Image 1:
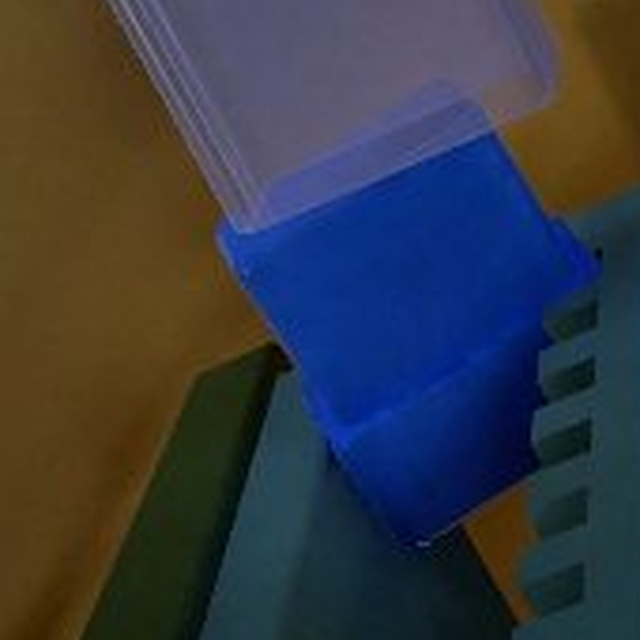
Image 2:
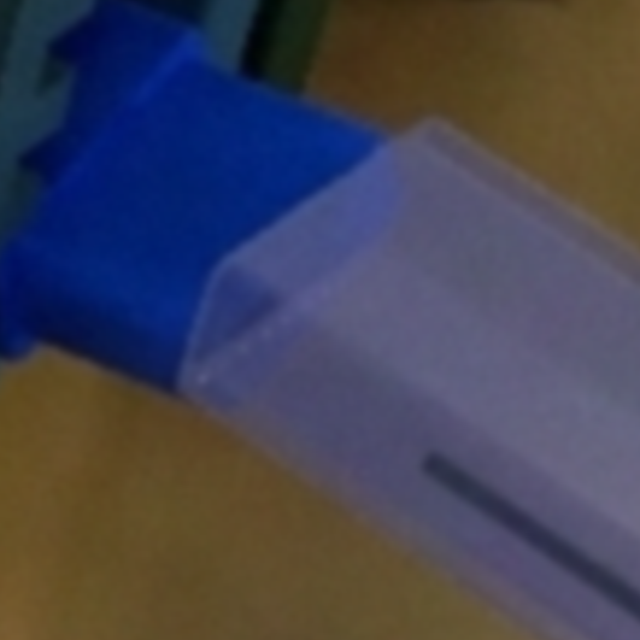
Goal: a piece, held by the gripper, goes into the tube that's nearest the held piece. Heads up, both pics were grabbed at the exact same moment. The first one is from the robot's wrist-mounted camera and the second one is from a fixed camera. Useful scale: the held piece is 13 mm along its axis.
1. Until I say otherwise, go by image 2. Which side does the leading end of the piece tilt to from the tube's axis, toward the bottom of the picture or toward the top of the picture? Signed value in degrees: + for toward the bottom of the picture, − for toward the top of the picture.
-11
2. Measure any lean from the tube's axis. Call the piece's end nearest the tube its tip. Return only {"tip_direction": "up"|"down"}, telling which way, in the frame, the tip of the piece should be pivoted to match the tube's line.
{"tip_direction": "down"}
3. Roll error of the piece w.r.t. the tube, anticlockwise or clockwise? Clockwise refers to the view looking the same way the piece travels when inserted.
clockwise
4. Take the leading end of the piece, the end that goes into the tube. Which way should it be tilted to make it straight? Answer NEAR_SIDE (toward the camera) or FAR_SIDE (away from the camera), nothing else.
FAR_SIDE
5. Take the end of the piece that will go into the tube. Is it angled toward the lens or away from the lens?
Toward the lens
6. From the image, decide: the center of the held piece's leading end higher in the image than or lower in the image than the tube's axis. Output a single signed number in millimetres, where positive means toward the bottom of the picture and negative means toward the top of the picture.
0.5
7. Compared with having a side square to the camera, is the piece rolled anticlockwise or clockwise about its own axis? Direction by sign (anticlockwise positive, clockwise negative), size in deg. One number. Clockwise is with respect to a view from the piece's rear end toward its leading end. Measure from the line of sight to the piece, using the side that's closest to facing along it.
36
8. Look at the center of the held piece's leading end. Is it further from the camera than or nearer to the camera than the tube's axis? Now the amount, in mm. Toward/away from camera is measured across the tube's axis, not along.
4.2 mm further
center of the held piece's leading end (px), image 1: [342, 166]
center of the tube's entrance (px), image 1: [402, 144]
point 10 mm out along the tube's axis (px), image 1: [544, 416]
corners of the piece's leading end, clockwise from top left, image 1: [205, 224], [449, 64], [483, 107], [231, 272]
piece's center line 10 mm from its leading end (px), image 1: [484, 385]
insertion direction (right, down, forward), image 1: [-0.44, -0.84, -0.33]
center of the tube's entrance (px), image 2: [305, 251]
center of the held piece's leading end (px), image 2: [313, 278]
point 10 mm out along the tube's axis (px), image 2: [31, 65]
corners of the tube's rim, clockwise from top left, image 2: [218, 272], [422, 128], [387, 231], [186, 375]
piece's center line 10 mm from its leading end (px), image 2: [33, 167]
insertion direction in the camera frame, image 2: [0.73, 0.60, -0.34]
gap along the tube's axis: 0.9 mm
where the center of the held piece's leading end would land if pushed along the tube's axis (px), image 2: [336, 293]
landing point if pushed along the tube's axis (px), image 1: [329, 143]
